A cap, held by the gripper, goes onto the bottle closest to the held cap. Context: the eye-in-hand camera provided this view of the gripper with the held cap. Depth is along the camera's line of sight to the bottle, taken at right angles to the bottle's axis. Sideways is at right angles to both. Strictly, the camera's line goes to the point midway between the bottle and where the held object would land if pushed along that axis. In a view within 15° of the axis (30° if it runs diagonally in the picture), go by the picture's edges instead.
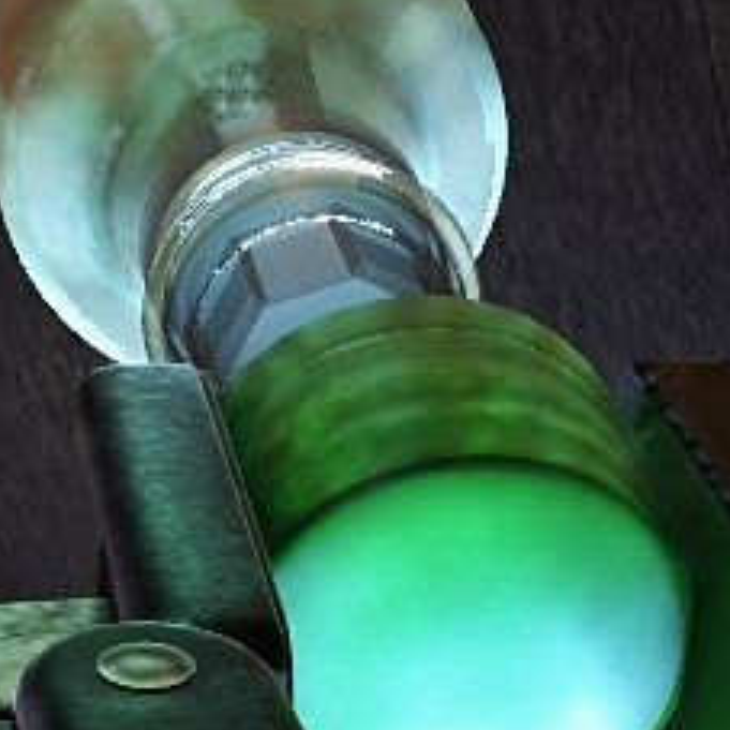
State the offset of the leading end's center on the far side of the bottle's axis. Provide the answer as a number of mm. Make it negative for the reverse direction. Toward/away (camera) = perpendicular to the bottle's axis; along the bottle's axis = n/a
-6.8
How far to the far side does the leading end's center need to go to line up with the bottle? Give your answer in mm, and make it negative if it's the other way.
6.8
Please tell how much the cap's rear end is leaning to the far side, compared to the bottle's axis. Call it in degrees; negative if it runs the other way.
10
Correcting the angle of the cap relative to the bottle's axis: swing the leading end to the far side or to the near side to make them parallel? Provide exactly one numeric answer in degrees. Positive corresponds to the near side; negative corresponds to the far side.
-10
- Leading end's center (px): [403, 482]
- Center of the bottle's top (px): [343, 397]
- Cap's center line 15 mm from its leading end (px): [450, 629]
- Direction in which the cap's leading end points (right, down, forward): [0.02, -0.48, 0.88]
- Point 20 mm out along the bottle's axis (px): [386, 506]
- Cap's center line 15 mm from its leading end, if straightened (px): [446, 588]
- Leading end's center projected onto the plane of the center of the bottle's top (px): [330, 305]
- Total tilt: 10 degrees
